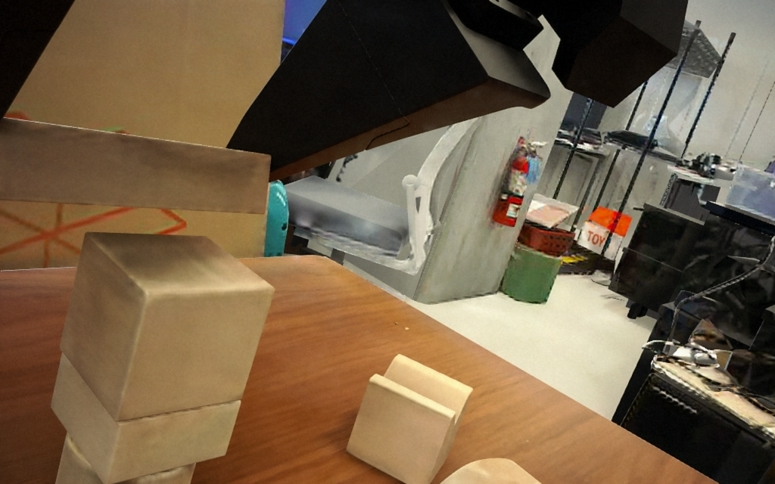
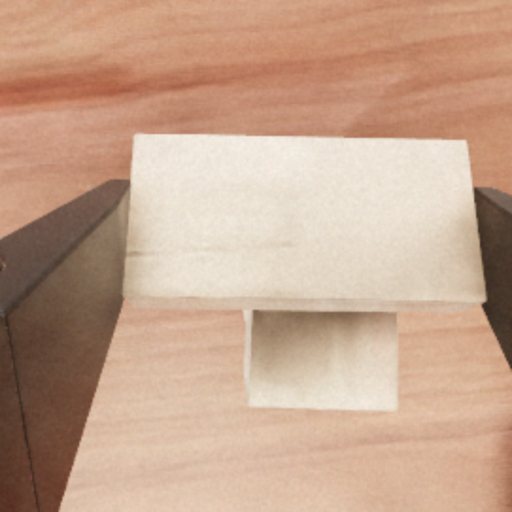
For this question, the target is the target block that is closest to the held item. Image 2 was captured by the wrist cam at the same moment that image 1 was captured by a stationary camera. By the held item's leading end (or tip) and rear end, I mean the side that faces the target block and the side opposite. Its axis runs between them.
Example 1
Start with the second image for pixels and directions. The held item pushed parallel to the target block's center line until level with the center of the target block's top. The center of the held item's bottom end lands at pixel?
(291, 235)
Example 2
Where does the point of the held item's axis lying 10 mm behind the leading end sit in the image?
(301, 220)
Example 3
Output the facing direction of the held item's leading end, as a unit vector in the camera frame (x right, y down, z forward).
[-0.02, 0.34, 0.94]
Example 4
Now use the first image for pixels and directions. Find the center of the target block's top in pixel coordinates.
(181, 260)
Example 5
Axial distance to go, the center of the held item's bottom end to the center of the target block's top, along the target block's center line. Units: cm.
0.6 cm
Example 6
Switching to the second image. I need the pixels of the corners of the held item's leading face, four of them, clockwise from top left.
(144, 161), (442, 167), (458, 313), (133, 308)
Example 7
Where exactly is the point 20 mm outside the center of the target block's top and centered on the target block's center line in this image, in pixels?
(343, 351)
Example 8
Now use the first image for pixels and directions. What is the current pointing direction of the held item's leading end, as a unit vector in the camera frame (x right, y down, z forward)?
[-0.14, 0.98, 0.11]
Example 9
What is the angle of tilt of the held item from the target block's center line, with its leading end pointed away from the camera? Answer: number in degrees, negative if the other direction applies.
-11
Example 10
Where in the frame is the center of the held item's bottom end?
(115, 199)
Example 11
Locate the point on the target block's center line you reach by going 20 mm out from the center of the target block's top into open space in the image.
(204, 170)
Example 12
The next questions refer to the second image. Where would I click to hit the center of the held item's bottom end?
(295, 234)
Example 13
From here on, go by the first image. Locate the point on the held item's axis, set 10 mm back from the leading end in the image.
(120, 153)
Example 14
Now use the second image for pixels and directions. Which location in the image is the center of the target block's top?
(324, 334)
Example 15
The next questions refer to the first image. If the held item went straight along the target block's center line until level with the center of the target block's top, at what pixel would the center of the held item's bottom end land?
(109, 223)
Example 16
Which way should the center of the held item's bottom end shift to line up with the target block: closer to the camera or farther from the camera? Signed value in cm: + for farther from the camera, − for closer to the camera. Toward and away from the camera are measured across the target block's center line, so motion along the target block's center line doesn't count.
-1.3
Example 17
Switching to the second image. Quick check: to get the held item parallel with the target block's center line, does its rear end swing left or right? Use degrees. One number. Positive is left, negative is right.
0
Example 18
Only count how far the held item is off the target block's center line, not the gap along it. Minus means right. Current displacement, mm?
6 mm
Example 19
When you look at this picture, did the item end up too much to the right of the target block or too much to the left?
left
